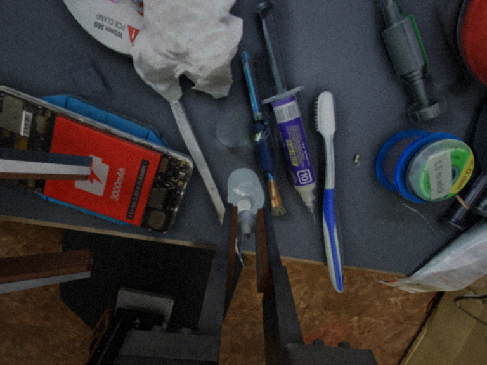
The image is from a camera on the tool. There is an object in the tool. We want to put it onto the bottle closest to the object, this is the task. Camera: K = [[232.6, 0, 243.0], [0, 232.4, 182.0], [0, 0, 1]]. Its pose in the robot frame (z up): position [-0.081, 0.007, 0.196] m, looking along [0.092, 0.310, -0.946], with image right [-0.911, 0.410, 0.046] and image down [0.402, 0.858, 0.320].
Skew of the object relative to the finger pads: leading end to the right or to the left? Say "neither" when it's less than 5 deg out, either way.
neither
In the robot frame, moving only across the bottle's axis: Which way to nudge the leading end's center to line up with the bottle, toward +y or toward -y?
-y
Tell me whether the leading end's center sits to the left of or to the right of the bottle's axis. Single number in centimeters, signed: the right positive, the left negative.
0.00
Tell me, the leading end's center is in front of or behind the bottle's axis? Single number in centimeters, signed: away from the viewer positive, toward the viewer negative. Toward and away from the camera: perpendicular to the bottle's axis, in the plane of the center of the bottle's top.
+0.33
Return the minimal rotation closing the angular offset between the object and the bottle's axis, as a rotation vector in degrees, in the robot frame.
[-1, 0, 0]
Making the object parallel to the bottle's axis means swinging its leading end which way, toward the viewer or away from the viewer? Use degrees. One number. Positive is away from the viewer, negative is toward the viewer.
-1
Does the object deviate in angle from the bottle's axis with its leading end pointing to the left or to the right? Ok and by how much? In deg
1 deg right
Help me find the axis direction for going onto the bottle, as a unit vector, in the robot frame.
[0.00, 0.00, -1.00]
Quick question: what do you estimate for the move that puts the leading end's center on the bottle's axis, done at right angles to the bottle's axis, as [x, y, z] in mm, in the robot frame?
[-1.0, -3.1, 0.0]
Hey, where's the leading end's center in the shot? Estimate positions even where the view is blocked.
[245, 219]
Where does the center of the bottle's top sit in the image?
[243, 206]
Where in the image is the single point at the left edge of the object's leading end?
[235, 220]
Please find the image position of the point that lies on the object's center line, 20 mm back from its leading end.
[246, 236]
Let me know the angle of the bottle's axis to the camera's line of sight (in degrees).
25
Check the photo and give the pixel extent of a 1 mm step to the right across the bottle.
1.5
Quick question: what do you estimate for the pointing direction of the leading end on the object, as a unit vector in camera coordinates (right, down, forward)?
[-0.03, -0.31, 0.95]
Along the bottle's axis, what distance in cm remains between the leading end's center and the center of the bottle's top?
1.31 cm
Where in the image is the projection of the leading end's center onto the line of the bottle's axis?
[244, 214]
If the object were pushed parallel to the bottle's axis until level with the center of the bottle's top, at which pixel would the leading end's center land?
[244, 210]
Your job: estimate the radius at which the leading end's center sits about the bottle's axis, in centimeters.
0.33
